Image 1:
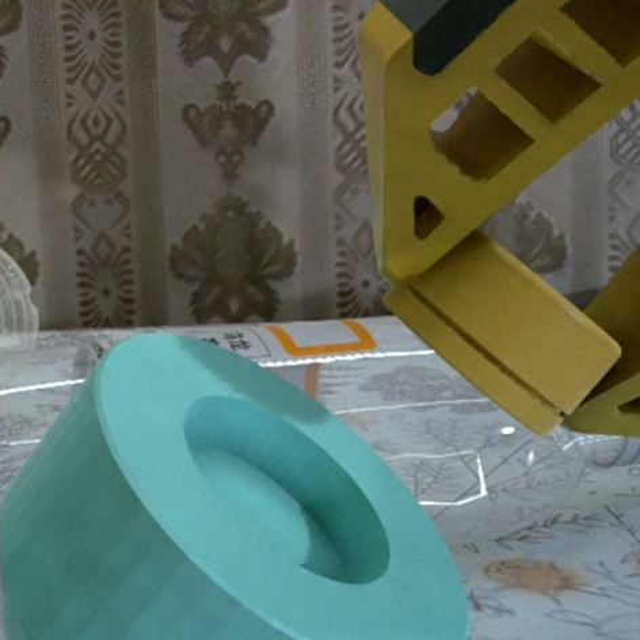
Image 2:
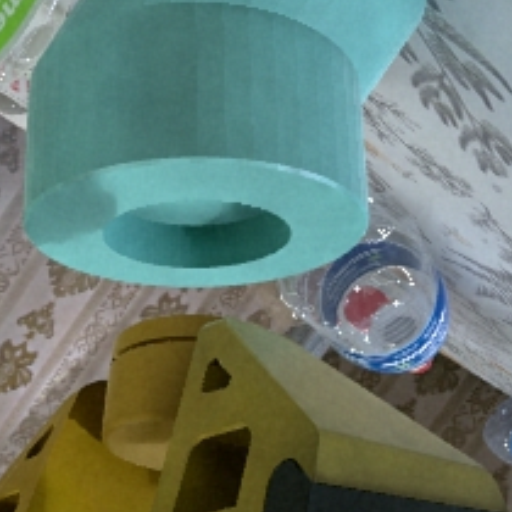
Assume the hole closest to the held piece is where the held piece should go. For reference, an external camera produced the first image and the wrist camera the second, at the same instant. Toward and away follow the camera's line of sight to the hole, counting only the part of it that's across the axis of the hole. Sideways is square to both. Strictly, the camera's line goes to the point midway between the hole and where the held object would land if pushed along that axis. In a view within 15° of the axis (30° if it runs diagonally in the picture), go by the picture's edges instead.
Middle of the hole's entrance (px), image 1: (287, 484)
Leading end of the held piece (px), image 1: (461, 366)
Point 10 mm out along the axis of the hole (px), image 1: (329, 435)
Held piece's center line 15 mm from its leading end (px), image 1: (533, 287)
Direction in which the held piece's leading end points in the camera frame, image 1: [-0.63, 0.76, 0.16]
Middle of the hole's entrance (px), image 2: (197, 238)
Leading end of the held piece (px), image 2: (204, 355)
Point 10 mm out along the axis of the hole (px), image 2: (198, 288)
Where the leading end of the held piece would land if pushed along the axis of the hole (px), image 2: (202, 207)
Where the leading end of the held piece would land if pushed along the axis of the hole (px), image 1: (351, 491)

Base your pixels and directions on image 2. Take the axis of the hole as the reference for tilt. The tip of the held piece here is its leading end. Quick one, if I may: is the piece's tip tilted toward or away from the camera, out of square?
Away

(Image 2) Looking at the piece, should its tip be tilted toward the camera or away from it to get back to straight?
toward

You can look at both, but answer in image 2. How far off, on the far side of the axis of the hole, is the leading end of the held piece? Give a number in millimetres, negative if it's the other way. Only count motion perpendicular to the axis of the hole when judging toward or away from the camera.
-15

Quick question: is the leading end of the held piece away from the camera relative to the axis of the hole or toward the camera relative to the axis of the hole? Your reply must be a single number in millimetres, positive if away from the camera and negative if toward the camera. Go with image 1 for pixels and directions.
13

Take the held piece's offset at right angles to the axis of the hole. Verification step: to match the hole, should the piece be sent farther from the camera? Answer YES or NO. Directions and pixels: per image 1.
NO
